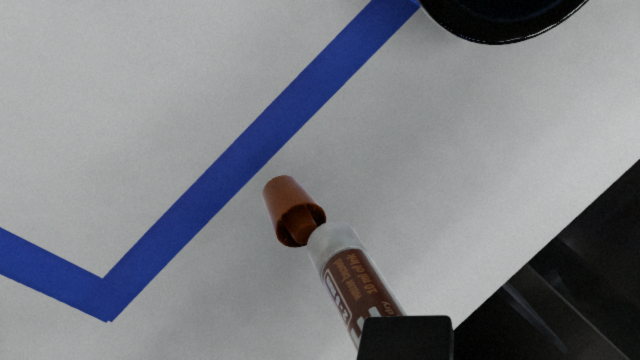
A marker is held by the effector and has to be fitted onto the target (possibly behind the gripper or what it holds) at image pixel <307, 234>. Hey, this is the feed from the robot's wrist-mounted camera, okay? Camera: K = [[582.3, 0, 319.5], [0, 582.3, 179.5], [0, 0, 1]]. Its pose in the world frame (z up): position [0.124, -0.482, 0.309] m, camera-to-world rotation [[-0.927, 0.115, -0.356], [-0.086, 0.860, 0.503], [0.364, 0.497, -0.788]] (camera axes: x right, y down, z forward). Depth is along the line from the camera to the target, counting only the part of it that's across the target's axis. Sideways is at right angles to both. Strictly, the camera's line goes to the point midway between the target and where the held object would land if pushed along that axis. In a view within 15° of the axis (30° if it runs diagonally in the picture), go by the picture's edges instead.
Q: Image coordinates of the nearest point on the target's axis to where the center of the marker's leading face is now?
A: (310, 240)
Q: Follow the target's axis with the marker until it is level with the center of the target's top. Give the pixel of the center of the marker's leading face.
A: (328, 237)
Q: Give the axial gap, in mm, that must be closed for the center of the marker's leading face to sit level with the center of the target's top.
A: 3.1 mm
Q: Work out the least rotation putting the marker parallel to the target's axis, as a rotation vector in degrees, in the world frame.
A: [-4, -5, 0]
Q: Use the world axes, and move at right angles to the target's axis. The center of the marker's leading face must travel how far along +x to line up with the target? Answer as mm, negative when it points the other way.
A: 8.0
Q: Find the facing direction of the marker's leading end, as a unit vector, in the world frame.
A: [-0.09, 0.06, -0.99]
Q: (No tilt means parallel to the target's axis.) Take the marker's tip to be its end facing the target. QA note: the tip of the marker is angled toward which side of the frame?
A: Right
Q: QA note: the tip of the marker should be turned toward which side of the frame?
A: Left
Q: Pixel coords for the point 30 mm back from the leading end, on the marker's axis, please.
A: (362, 297)
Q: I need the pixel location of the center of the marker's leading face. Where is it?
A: (331, 242)
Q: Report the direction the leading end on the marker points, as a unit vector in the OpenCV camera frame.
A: [-0.29, -0.45, 0.85]
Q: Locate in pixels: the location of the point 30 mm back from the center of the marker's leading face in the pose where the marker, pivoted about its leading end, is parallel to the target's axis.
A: (369, 300)
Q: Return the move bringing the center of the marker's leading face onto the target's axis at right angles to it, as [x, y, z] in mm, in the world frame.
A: [8.0, -2.5, 0.0]
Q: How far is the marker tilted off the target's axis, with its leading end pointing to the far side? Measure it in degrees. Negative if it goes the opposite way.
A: 6
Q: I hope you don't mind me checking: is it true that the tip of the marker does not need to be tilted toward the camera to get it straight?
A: No
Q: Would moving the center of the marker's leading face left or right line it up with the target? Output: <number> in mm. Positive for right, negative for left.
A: -5.7
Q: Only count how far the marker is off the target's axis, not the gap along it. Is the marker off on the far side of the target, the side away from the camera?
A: Yes
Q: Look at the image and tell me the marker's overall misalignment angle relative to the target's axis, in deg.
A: 6°
